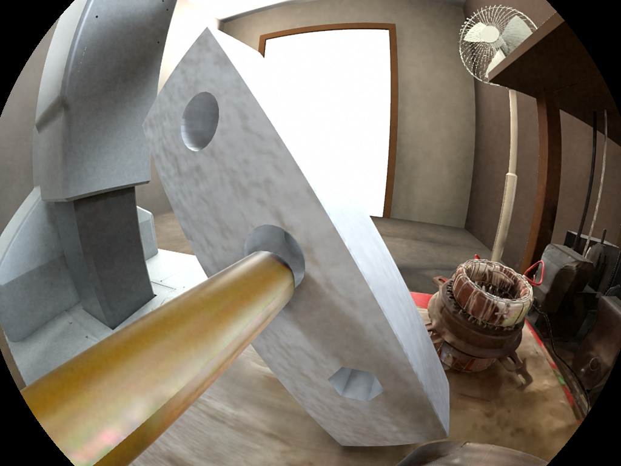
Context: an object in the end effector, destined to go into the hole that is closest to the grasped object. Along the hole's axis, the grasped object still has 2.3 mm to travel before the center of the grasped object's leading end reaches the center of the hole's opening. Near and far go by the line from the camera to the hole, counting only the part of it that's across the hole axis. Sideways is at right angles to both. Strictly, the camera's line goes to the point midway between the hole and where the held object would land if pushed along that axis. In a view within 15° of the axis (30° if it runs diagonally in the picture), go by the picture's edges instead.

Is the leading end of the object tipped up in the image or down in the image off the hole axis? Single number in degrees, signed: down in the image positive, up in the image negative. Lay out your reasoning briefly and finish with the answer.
Leading end at (273,275)
50 mm back along its center line: (156,363)
If it were straight, that would be at (155,362)
The difference has a component of 1.7 px down in the image
At about 4.62 px/mm, that's 1.7 / 4.62 = 0.4 mm
Its rear end leans asin(0.4 / 50) = 0° that way
Answer: 0
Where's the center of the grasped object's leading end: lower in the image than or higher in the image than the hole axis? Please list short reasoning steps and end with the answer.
Leading end at (273,275), hole at (272,259)
Gap along the axis ≈ 2.3 mm
Pushed straight in, it lands at (276,272)
Its miss has a component of 13.2 px down in the image
Scale that way ≈ 2.77 px/mm
Offset = 13.2 / 2.77 = 4.8 mm
Answer: Lower
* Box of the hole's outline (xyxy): [243, 224, 305, 291]
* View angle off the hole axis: 40°
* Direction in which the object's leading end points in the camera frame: [0.40, -0.27, 0.88]
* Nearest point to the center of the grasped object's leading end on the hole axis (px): (268,261)
